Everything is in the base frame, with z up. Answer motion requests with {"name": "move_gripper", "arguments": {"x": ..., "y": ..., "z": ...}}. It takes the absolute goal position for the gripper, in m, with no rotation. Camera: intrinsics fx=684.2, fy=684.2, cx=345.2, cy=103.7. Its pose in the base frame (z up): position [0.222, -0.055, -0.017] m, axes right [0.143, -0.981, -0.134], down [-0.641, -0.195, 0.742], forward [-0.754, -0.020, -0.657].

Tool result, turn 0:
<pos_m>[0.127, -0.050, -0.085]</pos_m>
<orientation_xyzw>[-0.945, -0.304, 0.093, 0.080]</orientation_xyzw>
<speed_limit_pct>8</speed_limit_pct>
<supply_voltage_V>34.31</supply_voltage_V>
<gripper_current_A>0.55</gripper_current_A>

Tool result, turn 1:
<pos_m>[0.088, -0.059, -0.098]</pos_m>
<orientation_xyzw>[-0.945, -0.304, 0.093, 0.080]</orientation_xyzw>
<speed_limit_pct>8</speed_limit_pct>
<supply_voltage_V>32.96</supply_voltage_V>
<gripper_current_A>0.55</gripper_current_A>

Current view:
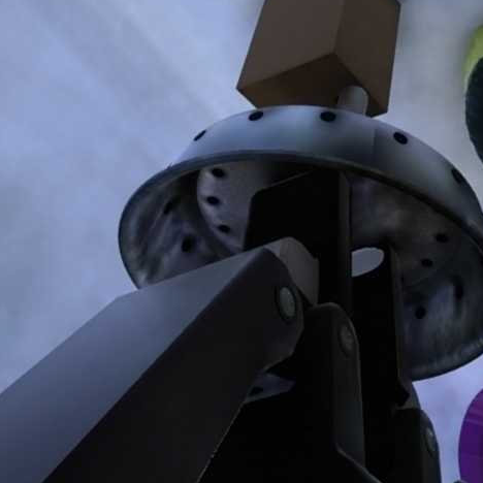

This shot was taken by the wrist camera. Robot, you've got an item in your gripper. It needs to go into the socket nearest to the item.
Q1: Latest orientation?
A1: [-0.945, -0.304, 0.093, 0.080]
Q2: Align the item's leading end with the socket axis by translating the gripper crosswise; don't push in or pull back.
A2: {"name": "move_gripper", "arguments": {"x": 0.080, "y": -0.058, "z": -0.098}}
